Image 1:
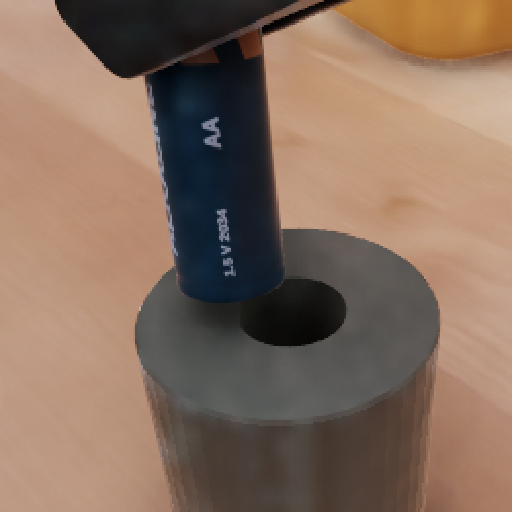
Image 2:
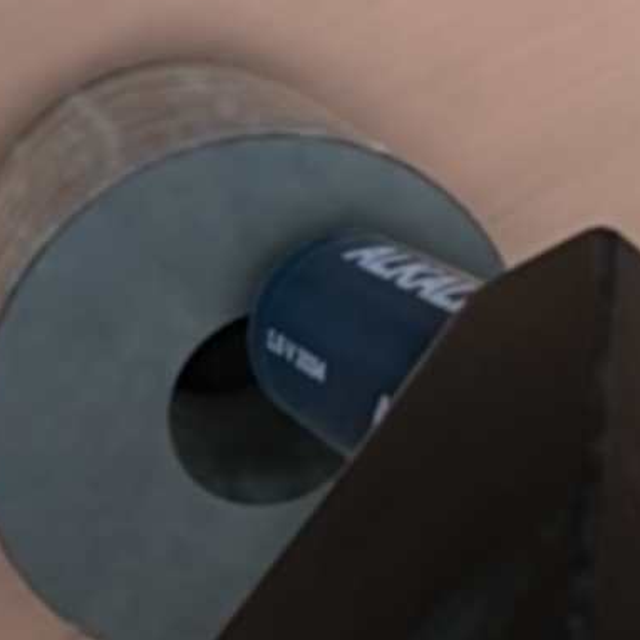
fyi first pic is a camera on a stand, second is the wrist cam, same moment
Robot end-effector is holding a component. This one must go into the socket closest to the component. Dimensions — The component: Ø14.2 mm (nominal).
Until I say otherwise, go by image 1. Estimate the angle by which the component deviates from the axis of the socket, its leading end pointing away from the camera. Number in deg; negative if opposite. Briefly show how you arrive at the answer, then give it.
If it were straight, the component would be seen about 53° from end-on
It's seen about 65° from end-on
Its back end leans 65 - 53 = 12° away from the camera, so its leading end points toward the camera
=> -12
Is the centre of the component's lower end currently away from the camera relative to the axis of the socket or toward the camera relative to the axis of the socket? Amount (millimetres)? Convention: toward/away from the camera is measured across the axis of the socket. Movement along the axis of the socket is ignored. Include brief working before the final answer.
Image 1: leading end at [232, 281], socket at [292, 310]
Image 2: leading end at [337, 323], socket at [271, 408]
Let g be the gap along the axis, d the offset away from image 1's camera, and s the offset to the right in image 1
s ≈ -7.6 mm
In image 1 it looks 4.4 mm out along the axis: 0.77 g + 0.64 d + 0.03 s = 4.4
In image 2 it looks 7.0 mm across the axis (right is positive): 0.8 d - 0.6 s = 7.0
Solving: g = 3.5 mm, d = 3.1 mm
=> Away, 3.1 mm
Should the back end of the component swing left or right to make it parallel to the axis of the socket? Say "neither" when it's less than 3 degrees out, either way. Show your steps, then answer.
Leading end at [232, 281]
20 mm back along its center line: [214, 138]
If it were straight, that would be at [217, 151]
The difference has a component of 3.4 px left
At about 8.42 px/mm, that's 3.4 / 8.42 = 0.4 mm
Its back end leans asin(0.4 / 20) = 1° that way, so its leading end points right
=> neither
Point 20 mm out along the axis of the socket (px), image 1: [285, 185]
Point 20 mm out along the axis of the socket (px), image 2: [327, 506]
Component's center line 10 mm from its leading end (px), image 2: [400, 360]
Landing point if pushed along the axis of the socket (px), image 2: [327, 311]
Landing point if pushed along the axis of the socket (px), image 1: [235, 301]
